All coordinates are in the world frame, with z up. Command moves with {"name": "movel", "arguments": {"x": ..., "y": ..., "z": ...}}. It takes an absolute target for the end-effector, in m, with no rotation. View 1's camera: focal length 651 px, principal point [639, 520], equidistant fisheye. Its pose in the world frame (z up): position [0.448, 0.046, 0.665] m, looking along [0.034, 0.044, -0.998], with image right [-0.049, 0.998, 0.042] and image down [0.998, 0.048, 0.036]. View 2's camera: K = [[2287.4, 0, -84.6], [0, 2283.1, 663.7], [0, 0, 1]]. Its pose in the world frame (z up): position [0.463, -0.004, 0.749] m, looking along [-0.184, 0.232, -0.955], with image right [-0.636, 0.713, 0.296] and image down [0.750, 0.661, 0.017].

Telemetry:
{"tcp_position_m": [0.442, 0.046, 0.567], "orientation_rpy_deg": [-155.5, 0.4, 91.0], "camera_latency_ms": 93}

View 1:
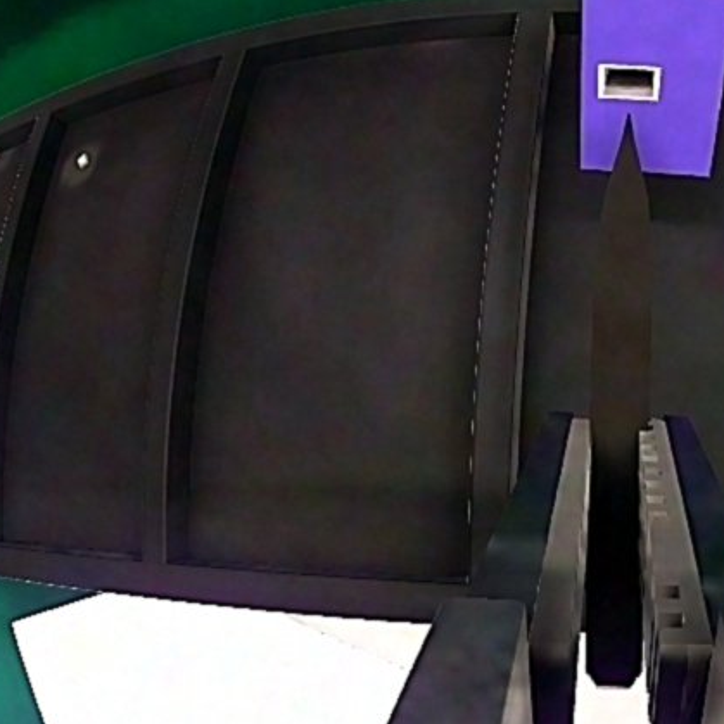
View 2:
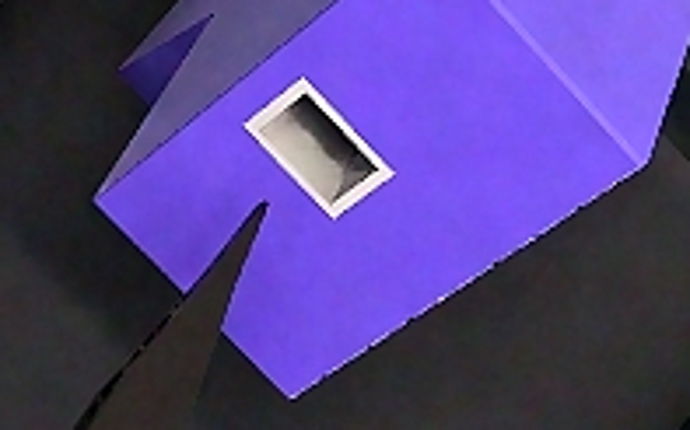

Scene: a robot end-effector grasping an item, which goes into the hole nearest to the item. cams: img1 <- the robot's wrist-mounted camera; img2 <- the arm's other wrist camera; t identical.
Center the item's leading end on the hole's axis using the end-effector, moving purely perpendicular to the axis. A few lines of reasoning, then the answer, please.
Now at [0.442, 0.046, 0.567]
Move by [-0.004, 0.000, 0.006]
x: 0.442 - 0.004 = 0.438
y: 0.046 + 0.000 = 0.046
z: 0.567 + 0.006 = 0.573
=> {"name": "movel", "arguments": {"x": 0.438, "y": 0.046, "z": 0.573}}
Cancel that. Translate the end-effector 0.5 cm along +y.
{"name": "movel", "arguments": {"x": 0.442, "y": 0.051, "z": 0.567}}
